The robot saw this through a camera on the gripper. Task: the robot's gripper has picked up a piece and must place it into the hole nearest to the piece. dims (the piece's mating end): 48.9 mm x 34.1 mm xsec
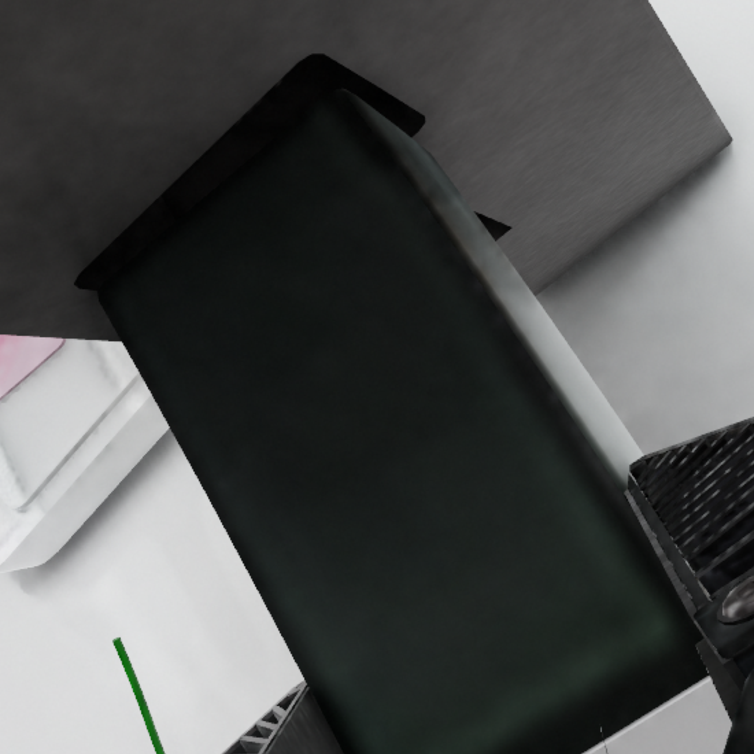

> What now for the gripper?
Twist the piece 5° counterclockwise, as seen from its back end. Move the piece 3.0 mm towards the camera. Then guide it straight in.
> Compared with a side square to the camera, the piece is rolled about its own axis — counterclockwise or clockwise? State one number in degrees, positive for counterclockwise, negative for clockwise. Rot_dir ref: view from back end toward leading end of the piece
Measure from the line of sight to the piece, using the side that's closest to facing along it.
19
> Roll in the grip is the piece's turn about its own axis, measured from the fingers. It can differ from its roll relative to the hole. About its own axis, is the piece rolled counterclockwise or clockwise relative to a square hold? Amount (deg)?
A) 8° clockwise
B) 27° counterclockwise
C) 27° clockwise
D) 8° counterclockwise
D
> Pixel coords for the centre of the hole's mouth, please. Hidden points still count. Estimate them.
(260, 197)
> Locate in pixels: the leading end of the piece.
(268, 211)
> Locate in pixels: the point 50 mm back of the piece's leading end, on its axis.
(436, 483)
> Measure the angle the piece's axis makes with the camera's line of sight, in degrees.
62°
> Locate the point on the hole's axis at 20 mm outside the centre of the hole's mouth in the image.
(323, 301)
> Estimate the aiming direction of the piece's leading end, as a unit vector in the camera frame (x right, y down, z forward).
[-0.53, -0.80, 0.28]
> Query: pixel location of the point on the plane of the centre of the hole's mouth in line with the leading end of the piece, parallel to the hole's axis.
(264, 206)
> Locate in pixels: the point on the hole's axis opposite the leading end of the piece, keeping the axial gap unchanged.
(263, 203)
